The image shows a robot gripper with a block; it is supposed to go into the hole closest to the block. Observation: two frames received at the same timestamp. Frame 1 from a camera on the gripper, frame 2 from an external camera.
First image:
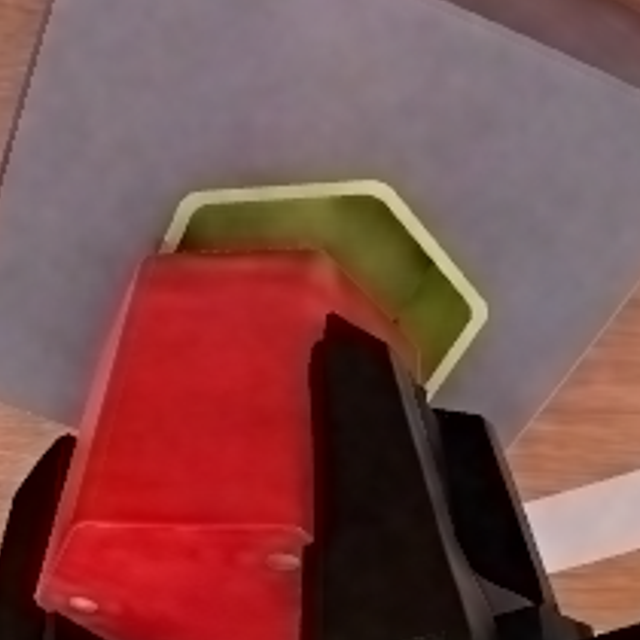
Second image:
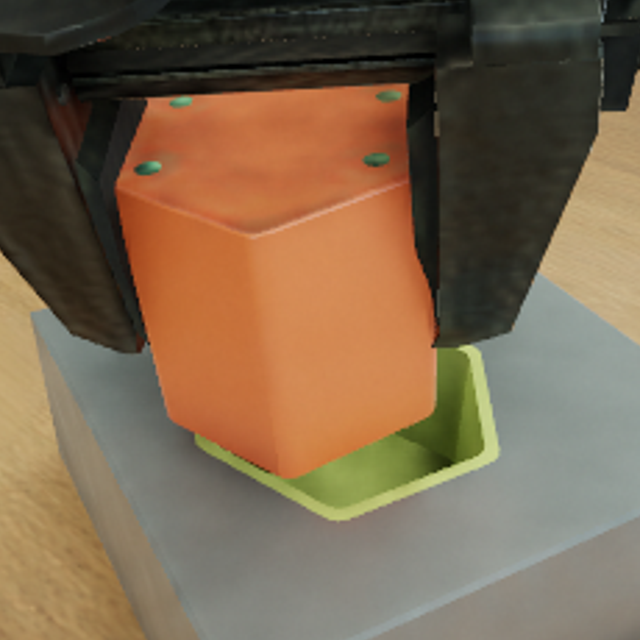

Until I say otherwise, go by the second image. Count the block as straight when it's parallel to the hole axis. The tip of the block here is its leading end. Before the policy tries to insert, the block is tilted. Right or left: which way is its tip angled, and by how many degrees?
Right, 4.9 degrees
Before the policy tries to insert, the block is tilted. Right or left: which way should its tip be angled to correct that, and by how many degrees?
Left, 4.9 degrees
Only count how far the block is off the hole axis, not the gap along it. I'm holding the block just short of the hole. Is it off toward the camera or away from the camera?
It's off away from the camera.
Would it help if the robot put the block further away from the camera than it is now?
No
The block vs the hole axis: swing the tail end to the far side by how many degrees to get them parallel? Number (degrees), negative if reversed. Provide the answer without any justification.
4.3
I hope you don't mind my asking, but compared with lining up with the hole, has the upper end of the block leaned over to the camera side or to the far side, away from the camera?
Camera side
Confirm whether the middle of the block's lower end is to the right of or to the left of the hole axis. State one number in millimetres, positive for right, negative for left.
-6.6
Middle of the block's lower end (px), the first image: (256, 357)
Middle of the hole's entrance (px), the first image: (305, 324)
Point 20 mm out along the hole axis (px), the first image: (296, 431)
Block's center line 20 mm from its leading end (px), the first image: (239, 479)
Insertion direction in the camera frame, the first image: [0.09, -0.57, 0.81]
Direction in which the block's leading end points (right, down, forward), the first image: [0.11, -0.66, 0.74]
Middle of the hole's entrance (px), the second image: (342, 396)
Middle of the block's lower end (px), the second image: (299, 366)
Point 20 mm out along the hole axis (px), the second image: (347, 284)
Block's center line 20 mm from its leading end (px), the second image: (286, 257)
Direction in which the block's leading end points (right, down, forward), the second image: [0.10, 0.74, 0.66]
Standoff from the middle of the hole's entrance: 4.1 mm
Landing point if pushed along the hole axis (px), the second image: (299, 387)
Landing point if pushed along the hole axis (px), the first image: (259, 337)
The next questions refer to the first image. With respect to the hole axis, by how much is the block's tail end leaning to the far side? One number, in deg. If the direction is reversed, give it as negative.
6.5
